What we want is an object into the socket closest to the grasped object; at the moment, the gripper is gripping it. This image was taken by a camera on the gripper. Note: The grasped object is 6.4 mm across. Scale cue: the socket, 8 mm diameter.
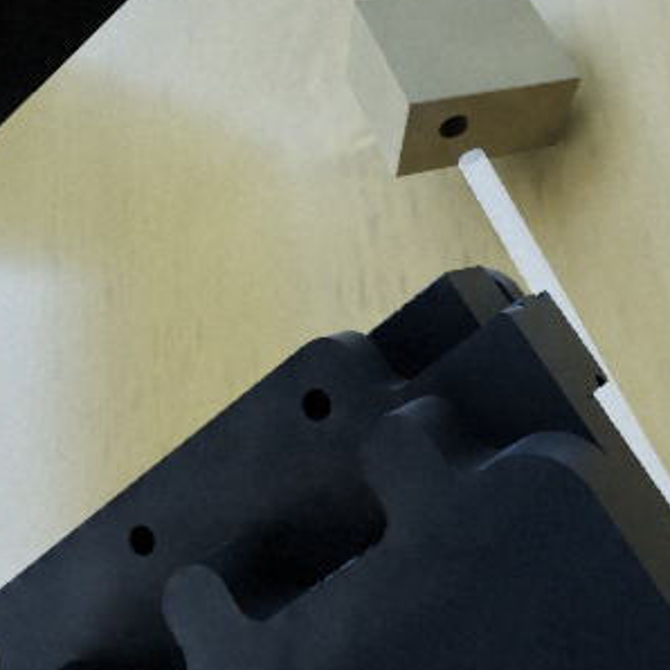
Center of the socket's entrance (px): (454, 126)
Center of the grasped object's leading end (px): (470, 158)
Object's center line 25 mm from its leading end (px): (519, 242)
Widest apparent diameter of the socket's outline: 32 px
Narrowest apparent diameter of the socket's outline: 19 px
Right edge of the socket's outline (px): (468, 119)
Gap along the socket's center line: 14.2 mm
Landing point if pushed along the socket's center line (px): (447, 115)
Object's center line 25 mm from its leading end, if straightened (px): (516, 239)
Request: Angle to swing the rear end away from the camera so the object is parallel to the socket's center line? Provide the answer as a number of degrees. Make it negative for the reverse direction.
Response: -4
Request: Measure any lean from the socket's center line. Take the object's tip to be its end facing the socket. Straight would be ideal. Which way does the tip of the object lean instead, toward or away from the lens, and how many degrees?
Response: Toward the lens, 4°
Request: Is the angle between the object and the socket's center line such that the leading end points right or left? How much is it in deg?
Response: Left, 1°
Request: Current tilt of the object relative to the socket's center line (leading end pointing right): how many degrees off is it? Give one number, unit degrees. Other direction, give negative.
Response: -1
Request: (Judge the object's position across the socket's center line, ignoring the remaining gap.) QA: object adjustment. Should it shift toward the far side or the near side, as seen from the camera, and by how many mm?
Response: Far side, 5.2 mm
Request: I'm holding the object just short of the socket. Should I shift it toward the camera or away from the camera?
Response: I should shift it away from the camera.
